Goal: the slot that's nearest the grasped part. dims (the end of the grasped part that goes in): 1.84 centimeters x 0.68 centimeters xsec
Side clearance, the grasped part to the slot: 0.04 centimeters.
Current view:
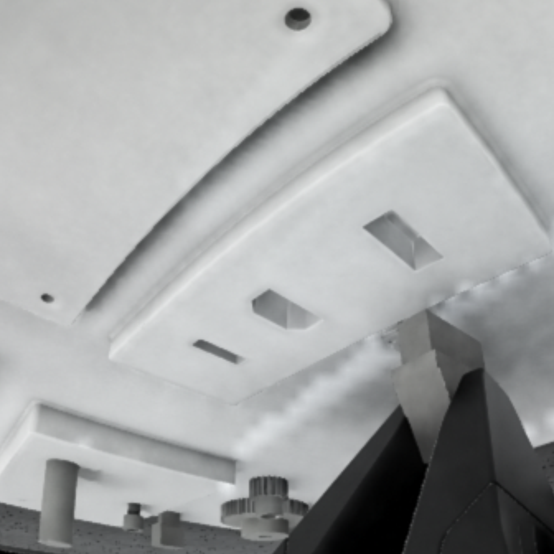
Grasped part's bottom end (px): (441, 333)
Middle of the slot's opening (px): (404, 243)
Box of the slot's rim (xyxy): [362, 209, 444, 272]
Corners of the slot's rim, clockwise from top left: (362, 227), (392, 209), (444, 258), (416, 272)
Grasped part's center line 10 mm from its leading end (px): (448, 379)
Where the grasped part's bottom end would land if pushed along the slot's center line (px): (428, 250)
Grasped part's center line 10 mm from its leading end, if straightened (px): (447, 379)

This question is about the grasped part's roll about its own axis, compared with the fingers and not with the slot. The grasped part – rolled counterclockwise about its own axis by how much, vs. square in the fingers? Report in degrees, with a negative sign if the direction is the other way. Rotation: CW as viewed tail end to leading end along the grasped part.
+2

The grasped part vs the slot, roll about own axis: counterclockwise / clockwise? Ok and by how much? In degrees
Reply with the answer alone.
Counterclockwise, 5 deg

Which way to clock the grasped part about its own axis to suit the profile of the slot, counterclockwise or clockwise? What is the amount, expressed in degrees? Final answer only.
Clockwise, 5 deg

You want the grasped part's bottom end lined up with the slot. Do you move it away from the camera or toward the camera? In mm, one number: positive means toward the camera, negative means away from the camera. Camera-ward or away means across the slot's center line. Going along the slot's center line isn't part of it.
+3

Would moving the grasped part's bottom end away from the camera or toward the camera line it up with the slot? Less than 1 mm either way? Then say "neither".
Toward

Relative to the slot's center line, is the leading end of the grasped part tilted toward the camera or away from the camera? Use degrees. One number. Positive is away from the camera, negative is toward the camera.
-1

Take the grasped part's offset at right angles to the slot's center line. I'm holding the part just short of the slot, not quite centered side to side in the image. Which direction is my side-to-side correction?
Leftward.

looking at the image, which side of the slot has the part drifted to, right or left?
right
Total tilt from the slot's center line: 1 deg
